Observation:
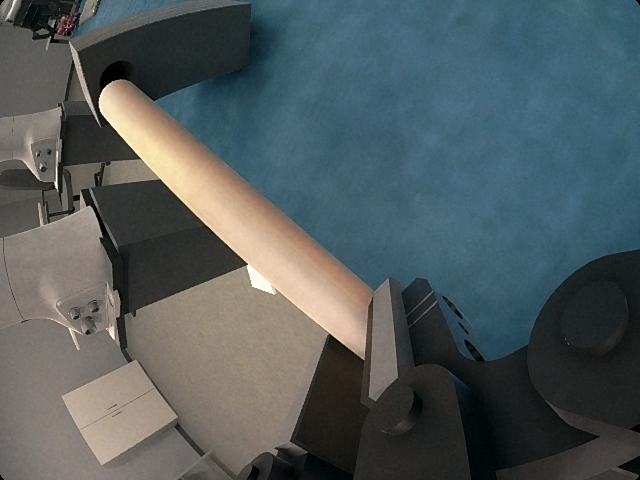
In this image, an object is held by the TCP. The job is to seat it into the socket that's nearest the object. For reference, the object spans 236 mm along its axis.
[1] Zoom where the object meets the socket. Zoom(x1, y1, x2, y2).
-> zoom(50, 10, 210, 170)
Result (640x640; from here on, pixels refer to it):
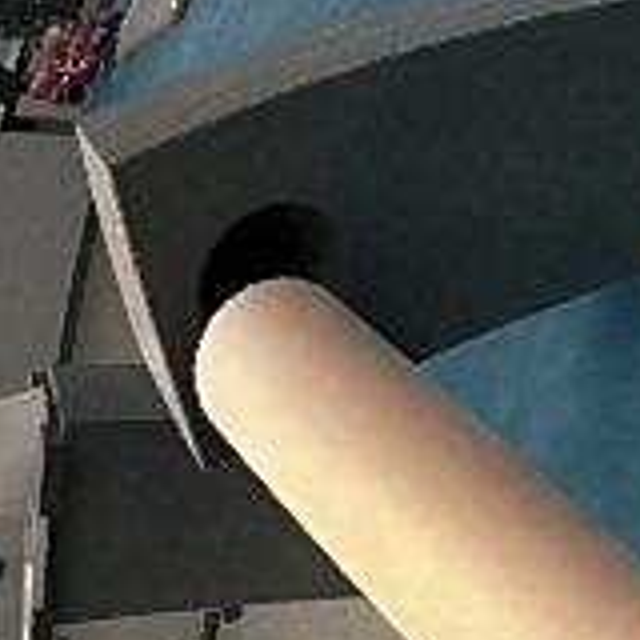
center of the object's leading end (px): (251, 337)
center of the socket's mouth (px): (275, 284)
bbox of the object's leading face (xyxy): [191, 274, 309, 398]
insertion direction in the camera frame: [-0.73, -0.62, 0.28]
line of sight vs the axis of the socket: 20.0 degrees
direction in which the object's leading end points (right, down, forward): [-0.75, -0.66, 0.01]
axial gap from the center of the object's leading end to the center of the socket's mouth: 5.9 mm
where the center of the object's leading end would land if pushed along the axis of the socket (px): (238, 321)

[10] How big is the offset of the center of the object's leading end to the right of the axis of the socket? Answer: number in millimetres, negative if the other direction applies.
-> -4.7

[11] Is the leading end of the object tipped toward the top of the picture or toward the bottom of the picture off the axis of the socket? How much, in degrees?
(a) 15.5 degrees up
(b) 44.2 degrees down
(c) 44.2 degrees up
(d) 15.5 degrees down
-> a

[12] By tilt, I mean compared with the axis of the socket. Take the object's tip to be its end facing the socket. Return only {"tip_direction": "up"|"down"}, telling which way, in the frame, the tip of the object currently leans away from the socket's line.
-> {"tip_direction": "up"}

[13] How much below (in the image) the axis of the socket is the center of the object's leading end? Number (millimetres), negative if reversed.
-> 1.0

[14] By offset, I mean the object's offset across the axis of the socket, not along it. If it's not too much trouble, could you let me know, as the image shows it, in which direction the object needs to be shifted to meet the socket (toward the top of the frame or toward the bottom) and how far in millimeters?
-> Toward the top of the frame, 1.0 mm
